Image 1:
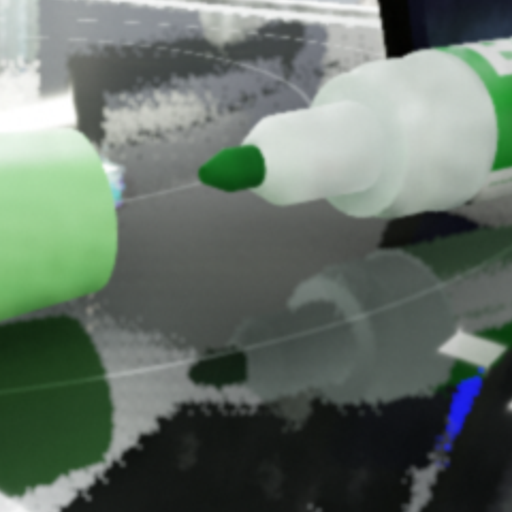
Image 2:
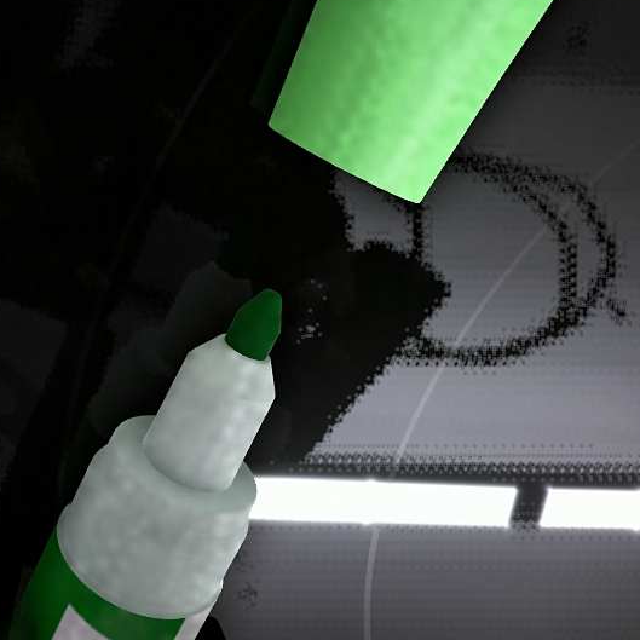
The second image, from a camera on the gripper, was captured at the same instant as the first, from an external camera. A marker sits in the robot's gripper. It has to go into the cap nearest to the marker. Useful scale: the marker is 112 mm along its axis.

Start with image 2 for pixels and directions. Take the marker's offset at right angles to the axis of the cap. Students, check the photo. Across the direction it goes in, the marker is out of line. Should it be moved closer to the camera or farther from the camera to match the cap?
Farther
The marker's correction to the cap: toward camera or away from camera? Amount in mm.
Away from camera, 1.9 mm.
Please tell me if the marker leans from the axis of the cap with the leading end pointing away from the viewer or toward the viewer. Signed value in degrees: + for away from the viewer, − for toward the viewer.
1.2
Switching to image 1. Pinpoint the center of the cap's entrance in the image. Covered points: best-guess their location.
x=77, y=211
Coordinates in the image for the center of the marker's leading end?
x=201, y=175
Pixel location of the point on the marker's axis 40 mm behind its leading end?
x=489, y=120
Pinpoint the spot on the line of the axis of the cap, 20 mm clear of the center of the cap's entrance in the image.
x=254, y=180
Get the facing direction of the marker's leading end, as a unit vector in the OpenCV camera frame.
[-0.89, 0.20, -0.41]
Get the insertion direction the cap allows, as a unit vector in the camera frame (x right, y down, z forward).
[-0.89, 0.18, -0.42]
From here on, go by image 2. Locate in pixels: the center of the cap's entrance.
x=343, y=163
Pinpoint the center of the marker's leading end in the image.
x=273, y=292
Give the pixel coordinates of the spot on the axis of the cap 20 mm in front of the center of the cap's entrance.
x=246, y=350
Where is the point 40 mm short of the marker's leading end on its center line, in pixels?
x=105, y=622
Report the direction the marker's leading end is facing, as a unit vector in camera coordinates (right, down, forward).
[0.44, -0.87, -0.24]
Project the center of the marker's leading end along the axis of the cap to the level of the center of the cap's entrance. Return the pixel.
x=340, y=163
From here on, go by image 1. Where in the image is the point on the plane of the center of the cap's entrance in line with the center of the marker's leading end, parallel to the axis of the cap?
x=81, y=195
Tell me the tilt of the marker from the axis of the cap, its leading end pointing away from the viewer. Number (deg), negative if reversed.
0.4
